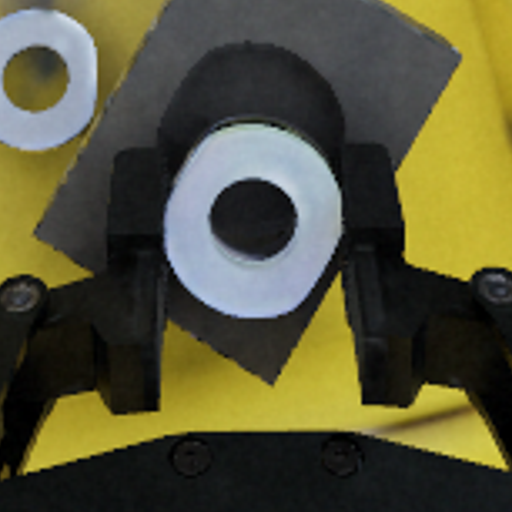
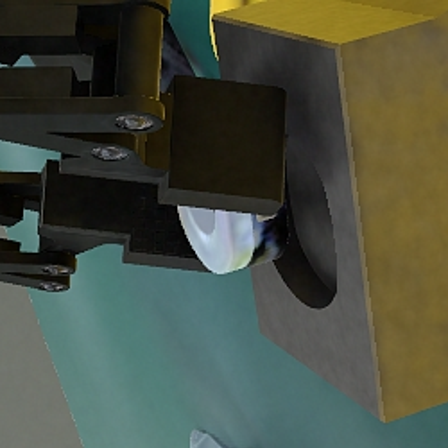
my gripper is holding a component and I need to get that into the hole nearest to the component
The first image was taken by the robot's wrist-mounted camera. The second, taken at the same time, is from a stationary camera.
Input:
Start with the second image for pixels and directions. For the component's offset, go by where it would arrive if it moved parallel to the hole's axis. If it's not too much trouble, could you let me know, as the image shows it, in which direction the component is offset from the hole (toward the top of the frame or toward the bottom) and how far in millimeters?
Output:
Toward the top of the frame, 8.4 mm
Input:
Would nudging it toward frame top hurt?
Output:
Yes
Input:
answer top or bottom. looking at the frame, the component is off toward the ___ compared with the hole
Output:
top
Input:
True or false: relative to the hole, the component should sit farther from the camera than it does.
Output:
False
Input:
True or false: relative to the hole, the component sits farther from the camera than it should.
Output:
True
